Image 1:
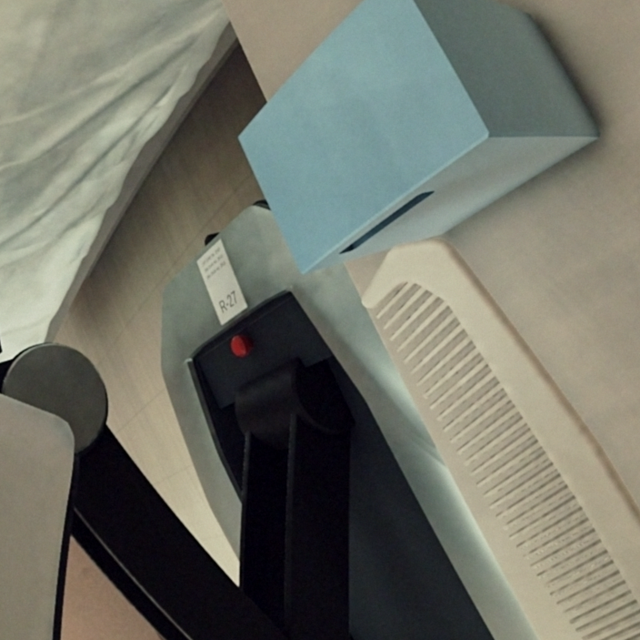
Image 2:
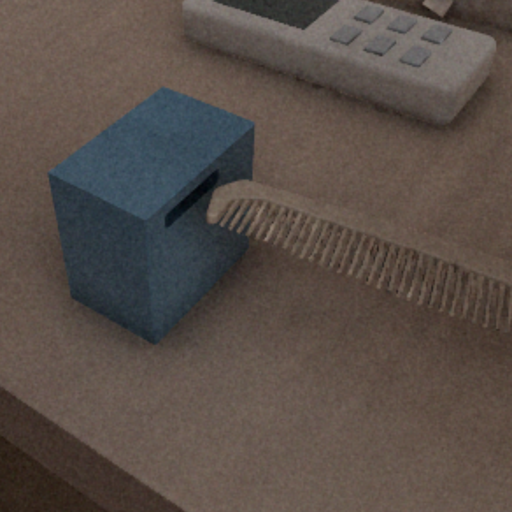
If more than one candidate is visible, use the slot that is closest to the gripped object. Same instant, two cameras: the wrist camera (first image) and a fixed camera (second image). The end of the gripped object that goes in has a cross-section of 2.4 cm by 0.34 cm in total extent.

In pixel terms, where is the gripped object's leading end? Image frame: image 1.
(393, 248)

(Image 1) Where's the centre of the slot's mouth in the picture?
(384, 223)

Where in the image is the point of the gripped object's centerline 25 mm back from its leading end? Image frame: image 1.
(463, 360)

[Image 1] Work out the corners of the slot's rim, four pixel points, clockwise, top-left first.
(336, 255), (420, 193), (437, 190), (353, 250)

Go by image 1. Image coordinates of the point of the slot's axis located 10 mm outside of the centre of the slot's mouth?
(406, 268)

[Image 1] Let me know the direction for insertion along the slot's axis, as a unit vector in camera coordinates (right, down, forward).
[-0.45, -0.89, -0.04]

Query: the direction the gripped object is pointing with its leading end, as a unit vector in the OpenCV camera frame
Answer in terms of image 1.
[-0.53, -0.85, 0.01]

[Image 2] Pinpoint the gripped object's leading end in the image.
(213, 193)

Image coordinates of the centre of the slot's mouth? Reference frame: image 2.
(192, 198)

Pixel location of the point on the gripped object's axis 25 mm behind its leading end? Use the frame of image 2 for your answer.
(295, 223)

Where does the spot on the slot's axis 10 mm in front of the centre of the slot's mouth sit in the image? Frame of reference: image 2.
(221, 211)

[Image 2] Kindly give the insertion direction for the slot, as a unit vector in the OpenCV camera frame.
[-0.81, -0.41, 0.42]

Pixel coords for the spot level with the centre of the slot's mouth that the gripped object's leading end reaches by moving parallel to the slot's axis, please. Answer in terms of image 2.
(196, 185)

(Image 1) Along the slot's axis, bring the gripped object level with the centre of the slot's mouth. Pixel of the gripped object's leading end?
(380, 221)

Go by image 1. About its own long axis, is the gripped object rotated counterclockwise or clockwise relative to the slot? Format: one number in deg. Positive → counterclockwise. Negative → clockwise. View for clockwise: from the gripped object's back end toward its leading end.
-9

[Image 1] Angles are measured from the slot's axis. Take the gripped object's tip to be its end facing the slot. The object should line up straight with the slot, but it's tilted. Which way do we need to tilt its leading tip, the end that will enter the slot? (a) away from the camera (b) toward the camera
b

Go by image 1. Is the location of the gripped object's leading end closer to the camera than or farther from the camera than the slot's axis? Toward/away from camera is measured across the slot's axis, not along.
Closer

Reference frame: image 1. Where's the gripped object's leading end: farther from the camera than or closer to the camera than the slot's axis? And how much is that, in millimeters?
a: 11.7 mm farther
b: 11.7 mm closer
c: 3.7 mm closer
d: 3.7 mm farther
c

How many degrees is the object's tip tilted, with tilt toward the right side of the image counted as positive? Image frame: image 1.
-5°

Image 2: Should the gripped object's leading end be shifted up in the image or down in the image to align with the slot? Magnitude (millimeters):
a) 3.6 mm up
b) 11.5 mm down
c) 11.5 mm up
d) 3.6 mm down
d

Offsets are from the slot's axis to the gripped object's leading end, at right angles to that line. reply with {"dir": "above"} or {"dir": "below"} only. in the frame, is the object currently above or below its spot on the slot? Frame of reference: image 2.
{"dir": "above"}
